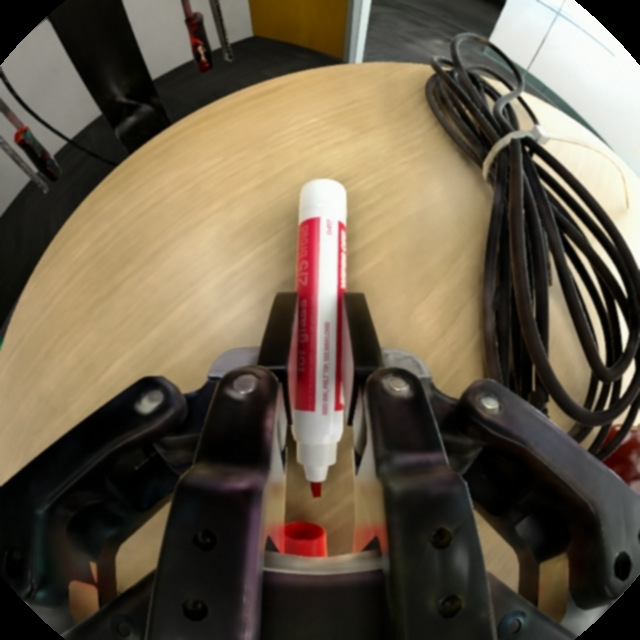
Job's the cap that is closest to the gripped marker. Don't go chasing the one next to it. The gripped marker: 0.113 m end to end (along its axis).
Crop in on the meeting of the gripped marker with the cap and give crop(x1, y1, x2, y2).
crop(170, 380, 370, 580)
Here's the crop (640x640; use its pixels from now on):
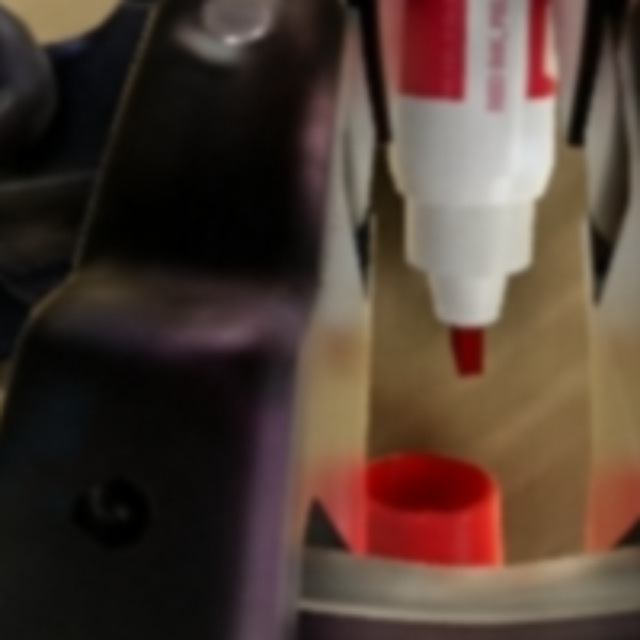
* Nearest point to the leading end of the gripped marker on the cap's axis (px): (426, 376)
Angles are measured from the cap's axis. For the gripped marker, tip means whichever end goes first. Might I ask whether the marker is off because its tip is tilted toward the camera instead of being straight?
No
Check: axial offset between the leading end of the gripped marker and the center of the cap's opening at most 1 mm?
No
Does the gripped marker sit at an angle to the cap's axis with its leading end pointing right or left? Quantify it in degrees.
0°
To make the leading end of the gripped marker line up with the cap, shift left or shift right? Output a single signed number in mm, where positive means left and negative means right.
+4
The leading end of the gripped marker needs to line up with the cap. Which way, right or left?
Left
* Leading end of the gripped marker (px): (467, 371)
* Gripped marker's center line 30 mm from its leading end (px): (474, 102)
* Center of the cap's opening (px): (424, 483)
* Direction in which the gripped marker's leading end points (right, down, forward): [-0.02, 0.98, -0.20]
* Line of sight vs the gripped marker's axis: 66°
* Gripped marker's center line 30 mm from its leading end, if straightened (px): (475, 101)
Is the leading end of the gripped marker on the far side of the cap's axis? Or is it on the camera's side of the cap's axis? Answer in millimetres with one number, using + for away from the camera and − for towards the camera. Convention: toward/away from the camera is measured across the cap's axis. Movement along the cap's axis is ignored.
+2
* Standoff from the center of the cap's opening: 14 mm
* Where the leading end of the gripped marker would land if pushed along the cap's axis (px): (465, 478)
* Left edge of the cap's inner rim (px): (359, 480)
